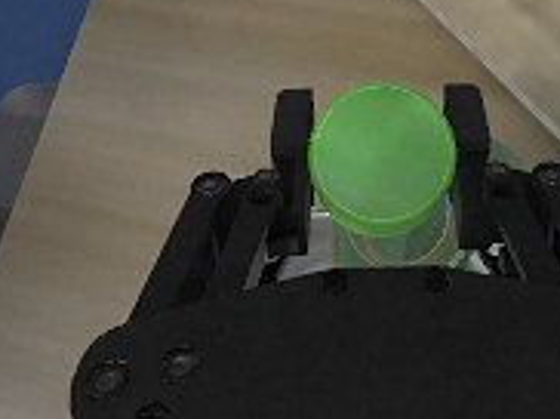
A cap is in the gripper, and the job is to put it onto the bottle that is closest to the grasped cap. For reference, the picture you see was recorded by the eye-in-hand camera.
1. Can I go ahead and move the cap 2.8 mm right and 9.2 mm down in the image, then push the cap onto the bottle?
Not yet. Swing the cap's back end 15 degrees left, pivoting on its leading end. Then make that move, and slide it straight on.
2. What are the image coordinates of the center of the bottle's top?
[398, 212]
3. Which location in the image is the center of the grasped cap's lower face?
[380, 166]
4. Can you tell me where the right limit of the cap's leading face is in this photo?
[449, 166]
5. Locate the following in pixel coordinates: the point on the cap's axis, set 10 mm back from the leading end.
[380, 158]
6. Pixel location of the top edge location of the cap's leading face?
[380, 100]
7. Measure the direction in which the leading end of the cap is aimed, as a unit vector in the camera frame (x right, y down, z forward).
[0.00, 0.35, 0.94]
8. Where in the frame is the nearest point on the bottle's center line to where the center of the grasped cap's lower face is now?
[393, 209]
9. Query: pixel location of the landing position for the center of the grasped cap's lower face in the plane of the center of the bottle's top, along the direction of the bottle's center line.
[386, 170]
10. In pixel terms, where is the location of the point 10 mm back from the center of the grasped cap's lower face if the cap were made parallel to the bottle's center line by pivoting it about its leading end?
[368, 157]
